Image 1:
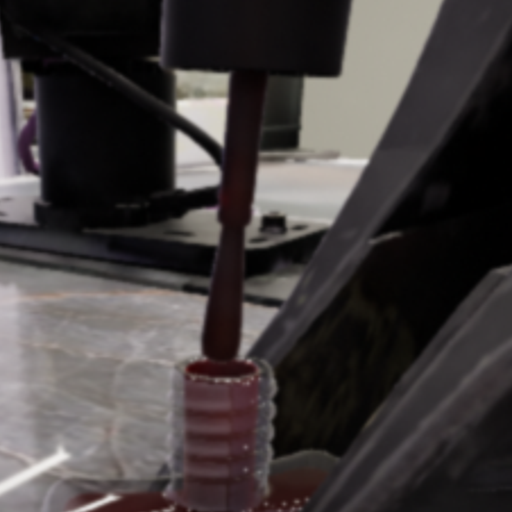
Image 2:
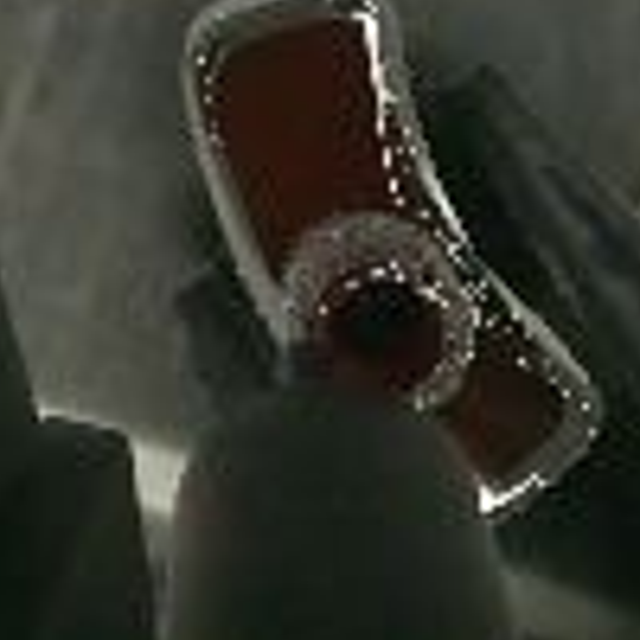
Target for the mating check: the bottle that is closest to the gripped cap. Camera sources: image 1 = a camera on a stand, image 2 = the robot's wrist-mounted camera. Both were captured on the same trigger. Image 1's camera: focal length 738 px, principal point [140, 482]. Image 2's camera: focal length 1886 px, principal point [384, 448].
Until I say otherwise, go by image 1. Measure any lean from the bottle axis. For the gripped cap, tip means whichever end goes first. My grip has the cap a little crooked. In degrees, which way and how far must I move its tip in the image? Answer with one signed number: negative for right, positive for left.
-3°

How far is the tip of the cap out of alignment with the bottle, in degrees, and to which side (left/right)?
3 degrees, left

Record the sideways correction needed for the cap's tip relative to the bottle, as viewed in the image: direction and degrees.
Right, 3°

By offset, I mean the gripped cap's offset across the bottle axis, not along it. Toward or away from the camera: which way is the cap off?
Toward the camera

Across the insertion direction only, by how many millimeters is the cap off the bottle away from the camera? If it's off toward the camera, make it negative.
-4.6 mm
